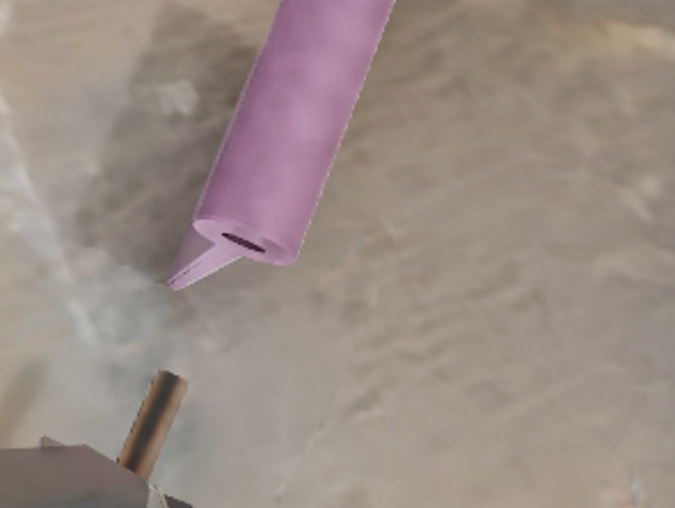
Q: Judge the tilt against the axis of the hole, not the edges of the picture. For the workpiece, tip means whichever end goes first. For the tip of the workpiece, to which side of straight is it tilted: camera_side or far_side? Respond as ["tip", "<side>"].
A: ["tip", "far_side"]

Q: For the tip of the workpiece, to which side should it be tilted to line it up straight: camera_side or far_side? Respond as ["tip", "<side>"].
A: ["tip", "camera_side"]

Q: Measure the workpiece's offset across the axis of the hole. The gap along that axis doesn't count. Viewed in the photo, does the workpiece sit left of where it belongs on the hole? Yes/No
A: Yes

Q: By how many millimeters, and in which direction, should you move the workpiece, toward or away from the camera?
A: 4.6 mm away from the camera

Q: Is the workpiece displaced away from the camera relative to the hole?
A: No
